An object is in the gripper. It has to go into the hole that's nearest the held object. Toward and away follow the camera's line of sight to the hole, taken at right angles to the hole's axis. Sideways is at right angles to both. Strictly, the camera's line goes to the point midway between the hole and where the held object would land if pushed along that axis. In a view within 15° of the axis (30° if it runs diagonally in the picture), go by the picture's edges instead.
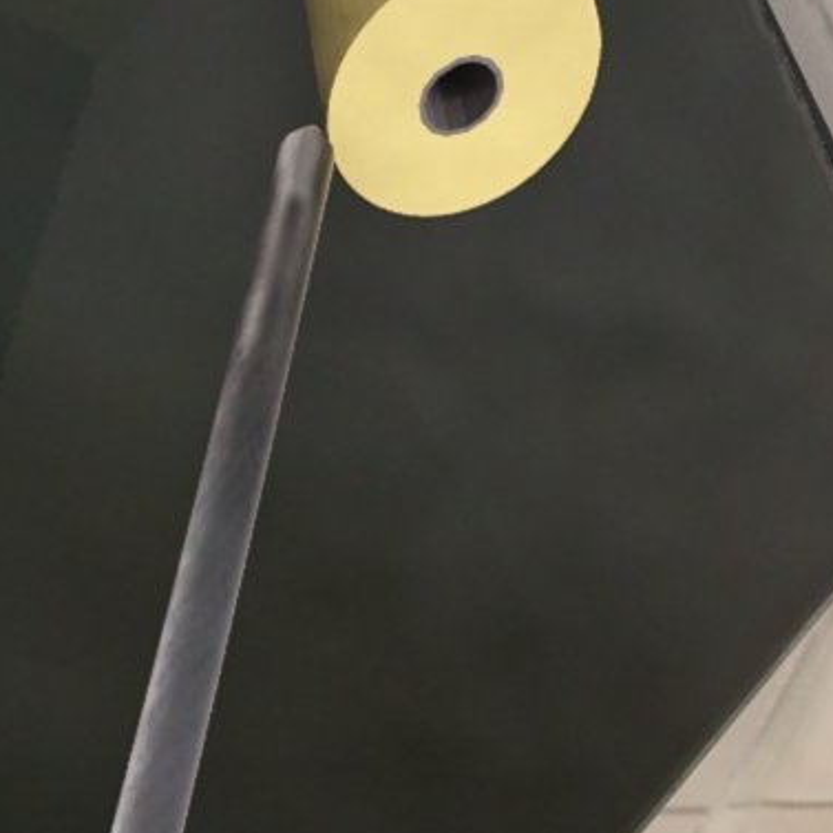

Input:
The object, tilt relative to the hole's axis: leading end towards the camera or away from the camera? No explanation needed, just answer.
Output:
away
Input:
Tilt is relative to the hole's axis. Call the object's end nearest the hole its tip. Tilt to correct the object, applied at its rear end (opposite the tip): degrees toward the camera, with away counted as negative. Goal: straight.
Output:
-6.1°
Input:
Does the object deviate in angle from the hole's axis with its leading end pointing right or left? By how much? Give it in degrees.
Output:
13.7° right
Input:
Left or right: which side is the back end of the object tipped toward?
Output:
Left
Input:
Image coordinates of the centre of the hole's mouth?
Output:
[460, 97]
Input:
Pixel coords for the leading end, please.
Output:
[313, 125]
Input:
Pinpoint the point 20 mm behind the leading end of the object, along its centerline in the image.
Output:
[264, 348]
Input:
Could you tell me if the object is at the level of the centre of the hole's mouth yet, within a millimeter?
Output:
yes
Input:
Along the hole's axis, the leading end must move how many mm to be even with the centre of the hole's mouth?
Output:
0.8 mm
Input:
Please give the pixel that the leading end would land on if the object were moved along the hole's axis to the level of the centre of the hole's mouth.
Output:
[311, 116]
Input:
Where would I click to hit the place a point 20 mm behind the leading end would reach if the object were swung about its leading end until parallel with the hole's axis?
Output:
[348, 357]
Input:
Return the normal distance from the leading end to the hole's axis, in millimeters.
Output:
9.8
